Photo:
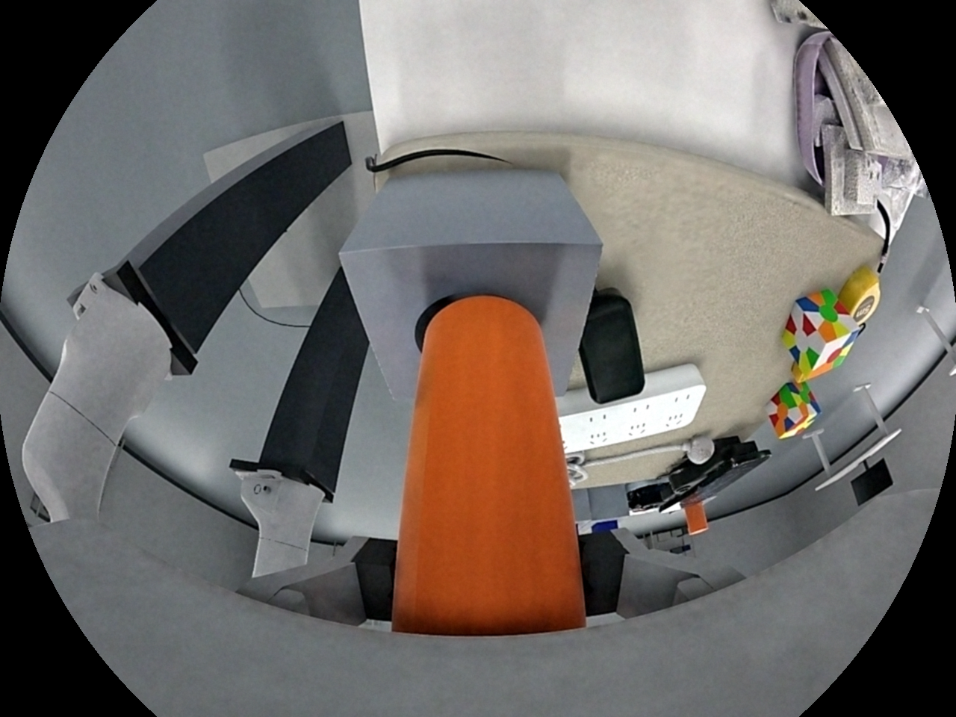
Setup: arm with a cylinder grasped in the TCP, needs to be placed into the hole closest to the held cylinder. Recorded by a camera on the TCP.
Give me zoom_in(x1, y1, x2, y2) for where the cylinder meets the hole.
zoom_in(250, 150, 750, 650)
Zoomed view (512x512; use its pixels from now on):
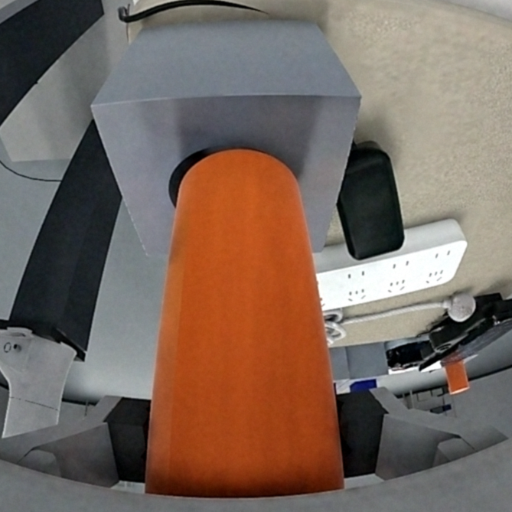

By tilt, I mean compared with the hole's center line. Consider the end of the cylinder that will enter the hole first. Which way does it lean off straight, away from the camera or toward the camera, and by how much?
Away from the camera, 3.6°

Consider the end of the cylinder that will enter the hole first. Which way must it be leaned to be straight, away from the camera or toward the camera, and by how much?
Toward the camera, 3.6°

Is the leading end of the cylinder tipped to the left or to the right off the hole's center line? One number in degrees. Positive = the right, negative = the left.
0.1

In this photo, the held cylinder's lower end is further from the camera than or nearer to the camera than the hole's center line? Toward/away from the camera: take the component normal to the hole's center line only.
Nearer

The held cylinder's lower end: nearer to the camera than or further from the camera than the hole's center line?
Nearer

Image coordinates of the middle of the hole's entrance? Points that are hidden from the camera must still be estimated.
(229, 193)

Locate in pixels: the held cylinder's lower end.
(239, 197)

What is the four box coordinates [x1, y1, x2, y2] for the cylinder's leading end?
[179, 148, 298, 236]

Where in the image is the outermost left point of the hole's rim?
(168, 194)

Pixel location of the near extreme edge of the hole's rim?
(228, 143)

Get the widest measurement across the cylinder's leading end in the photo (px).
120 px

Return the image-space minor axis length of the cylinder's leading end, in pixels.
88 px

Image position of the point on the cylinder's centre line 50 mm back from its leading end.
(241, 319)

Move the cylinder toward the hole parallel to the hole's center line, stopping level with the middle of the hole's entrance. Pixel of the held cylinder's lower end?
(238, 185)

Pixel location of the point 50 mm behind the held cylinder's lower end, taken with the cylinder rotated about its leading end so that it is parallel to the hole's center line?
(242, 323)
